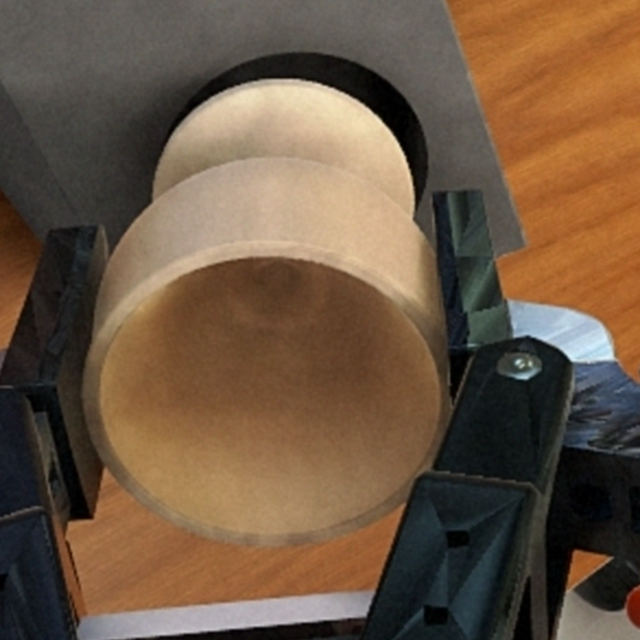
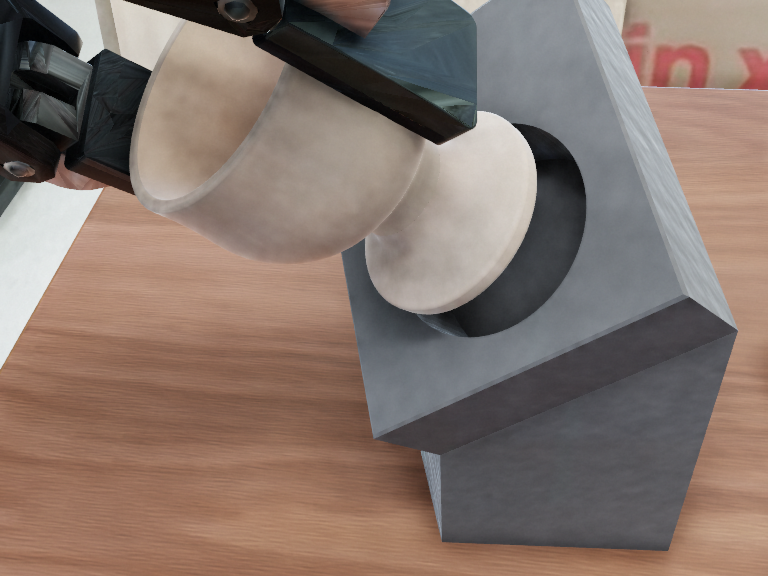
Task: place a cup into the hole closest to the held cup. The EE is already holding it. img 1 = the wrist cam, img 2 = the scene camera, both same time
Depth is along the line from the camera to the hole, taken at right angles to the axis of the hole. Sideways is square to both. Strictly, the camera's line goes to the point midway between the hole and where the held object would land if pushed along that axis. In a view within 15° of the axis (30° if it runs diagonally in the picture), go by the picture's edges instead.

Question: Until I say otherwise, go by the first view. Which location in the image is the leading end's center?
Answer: (284, 194)
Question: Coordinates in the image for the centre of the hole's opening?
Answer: (295, 174)
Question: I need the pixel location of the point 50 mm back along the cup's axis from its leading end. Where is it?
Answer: (274, 372)
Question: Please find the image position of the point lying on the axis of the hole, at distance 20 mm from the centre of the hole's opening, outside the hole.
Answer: (309, 240)
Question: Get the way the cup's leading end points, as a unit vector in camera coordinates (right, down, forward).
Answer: [-0.04, -0.47, 0.88]
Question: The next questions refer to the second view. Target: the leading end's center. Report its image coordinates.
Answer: (454, 216)
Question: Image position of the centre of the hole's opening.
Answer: (483, 228)
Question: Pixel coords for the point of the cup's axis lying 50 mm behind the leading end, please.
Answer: (248, 97)
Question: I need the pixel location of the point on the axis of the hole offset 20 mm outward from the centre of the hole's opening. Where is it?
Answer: (423, 192)
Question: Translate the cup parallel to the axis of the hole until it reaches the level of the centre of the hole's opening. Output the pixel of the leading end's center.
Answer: (473, 227)
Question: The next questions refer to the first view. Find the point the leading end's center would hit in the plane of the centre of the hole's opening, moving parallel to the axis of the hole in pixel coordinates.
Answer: (280, 173)
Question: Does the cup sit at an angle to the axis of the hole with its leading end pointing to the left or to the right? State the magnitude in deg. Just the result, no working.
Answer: right, 6°
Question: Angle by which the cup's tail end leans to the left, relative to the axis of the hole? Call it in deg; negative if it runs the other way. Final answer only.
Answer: 6
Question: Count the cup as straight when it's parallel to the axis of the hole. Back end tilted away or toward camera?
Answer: toward
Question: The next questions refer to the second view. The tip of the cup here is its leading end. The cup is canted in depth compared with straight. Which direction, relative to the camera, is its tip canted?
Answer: Toward the camera
